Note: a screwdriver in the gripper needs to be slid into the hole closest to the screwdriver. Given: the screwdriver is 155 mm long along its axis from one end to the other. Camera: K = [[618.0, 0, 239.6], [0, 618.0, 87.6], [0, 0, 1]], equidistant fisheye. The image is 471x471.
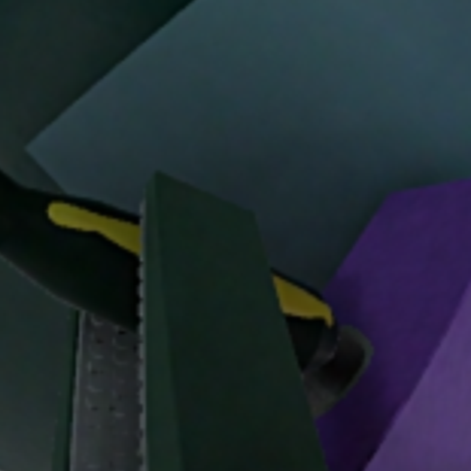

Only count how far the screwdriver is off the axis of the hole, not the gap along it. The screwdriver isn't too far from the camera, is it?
No, it isn't.

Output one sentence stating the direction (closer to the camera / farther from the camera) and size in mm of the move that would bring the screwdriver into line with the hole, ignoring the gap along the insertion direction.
Move it 3.8 mm farther from the camera.

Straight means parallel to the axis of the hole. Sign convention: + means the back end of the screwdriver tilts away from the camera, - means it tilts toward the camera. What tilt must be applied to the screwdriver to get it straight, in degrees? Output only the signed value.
+9.0

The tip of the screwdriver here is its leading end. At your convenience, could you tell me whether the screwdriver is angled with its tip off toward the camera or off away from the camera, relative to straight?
Away

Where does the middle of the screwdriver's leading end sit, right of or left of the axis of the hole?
right

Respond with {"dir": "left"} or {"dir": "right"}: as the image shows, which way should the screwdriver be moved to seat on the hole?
{"dir": "left"}

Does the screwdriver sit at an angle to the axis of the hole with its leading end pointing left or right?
right

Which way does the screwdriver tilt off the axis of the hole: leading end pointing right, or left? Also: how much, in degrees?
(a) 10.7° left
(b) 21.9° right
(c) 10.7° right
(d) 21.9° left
b
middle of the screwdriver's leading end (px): (324, 341)
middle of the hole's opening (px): (315, 373)
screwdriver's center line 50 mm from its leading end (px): (135, 273)
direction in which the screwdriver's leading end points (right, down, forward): [0.81, 0.46, 0.36]
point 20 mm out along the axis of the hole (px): (265, 323)
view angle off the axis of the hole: 56.3°
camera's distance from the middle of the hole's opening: 15.7 cm
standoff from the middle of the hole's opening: 7.6 mm
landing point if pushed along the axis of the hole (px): (342, 360)
